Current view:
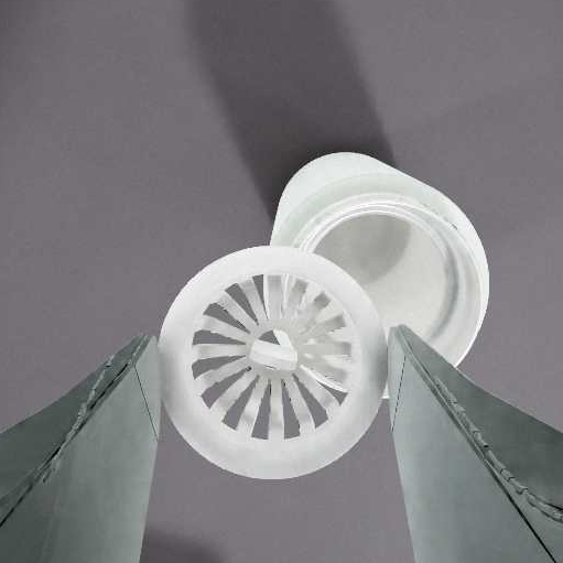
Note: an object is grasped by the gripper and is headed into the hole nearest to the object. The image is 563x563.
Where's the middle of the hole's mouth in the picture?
(383, 300)
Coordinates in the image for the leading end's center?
(275, 348)
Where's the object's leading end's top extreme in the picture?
(275, 272)
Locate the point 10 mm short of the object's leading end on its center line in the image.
(273, 356)
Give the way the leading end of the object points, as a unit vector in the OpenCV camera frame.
[-0.01, 0.04, 1.00]
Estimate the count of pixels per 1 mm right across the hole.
4.0
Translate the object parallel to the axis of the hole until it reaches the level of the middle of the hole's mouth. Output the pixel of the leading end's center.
(279, 308)
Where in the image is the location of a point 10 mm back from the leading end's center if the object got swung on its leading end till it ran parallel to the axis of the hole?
(274, 363)
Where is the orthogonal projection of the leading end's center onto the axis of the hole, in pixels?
(401, 338)
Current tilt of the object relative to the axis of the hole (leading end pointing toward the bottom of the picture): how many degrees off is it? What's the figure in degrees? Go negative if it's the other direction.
8
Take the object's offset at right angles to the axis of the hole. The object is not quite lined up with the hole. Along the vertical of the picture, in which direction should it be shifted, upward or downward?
Upward
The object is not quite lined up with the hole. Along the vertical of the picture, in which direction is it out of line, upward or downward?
Downward
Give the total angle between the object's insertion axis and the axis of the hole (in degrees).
8
